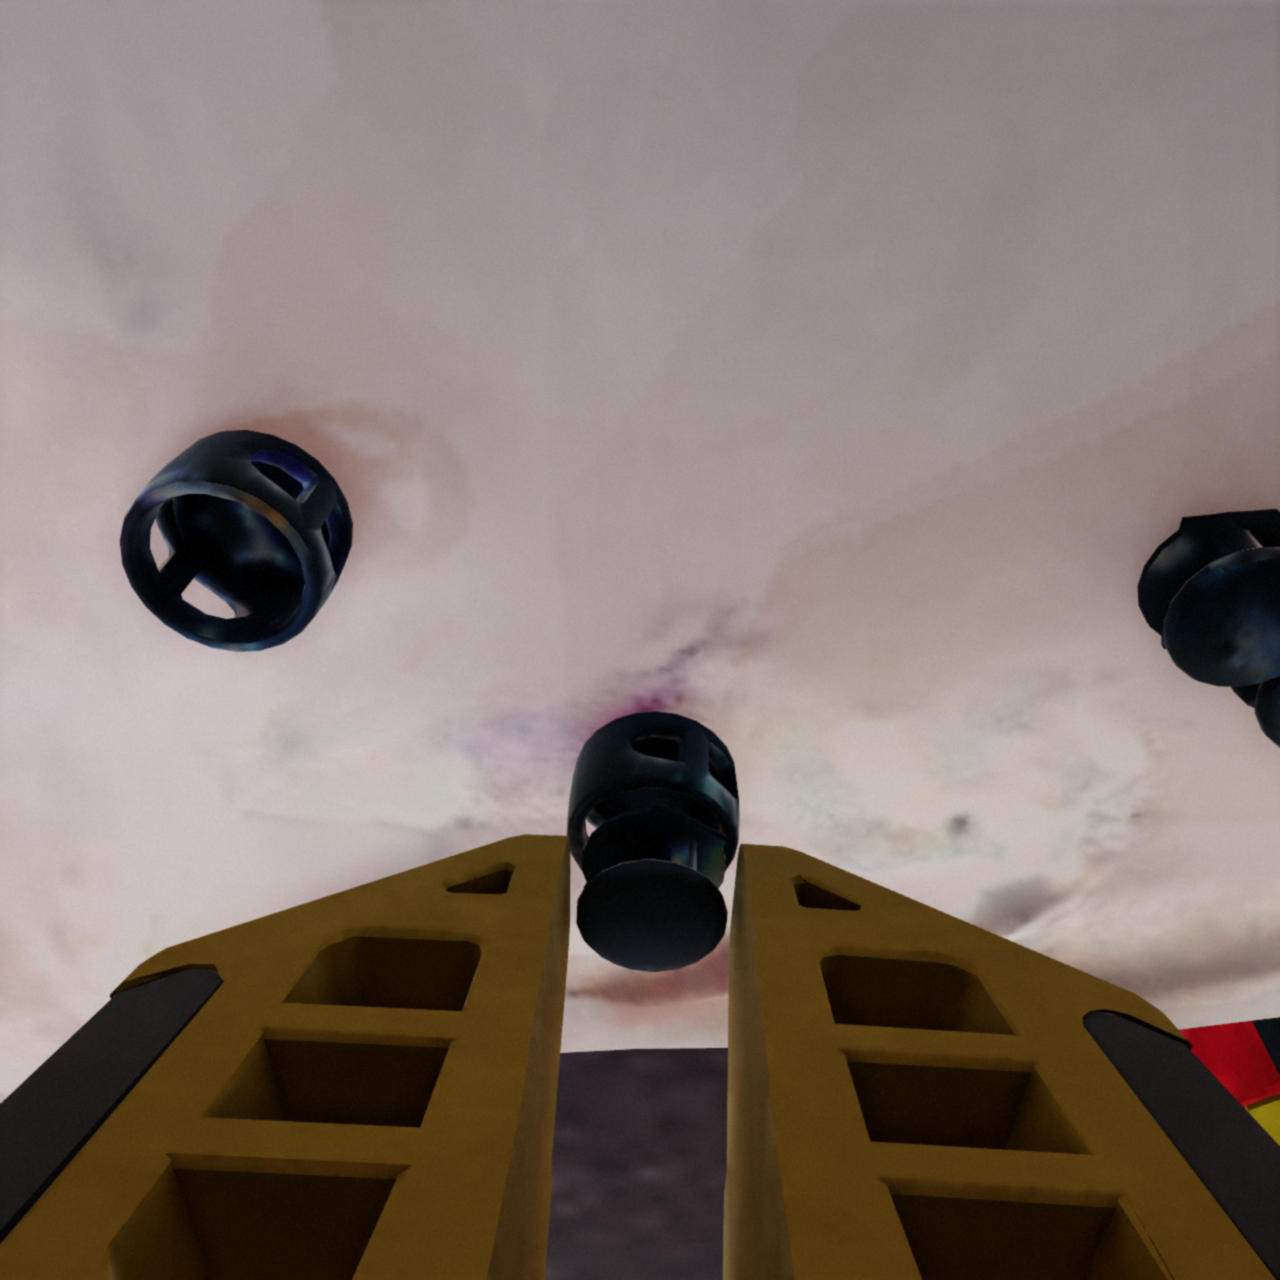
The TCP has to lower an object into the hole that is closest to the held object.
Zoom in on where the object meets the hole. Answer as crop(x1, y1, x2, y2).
crop(510, 710, 800, 1000)
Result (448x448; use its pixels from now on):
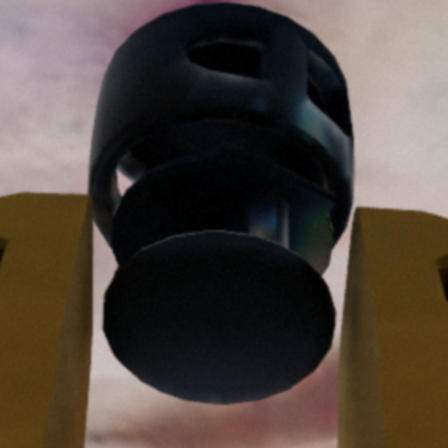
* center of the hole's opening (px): [219, 206]
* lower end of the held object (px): [222, 231]
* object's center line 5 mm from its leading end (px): [219, 296]
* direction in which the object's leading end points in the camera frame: [0.04, -0.57, 0.82]
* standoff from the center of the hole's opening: 0.0021 m
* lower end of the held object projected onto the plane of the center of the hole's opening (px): [223, 206]
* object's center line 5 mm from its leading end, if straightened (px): [219, 295]

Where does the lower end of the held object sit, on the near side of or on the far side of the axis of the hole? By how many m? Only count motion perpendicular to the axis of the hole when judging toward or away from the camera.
0.0000 m

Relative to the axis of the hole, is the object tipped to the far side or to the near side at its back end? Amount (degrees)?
far side, 1°
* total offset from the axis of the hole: 0.0002 m
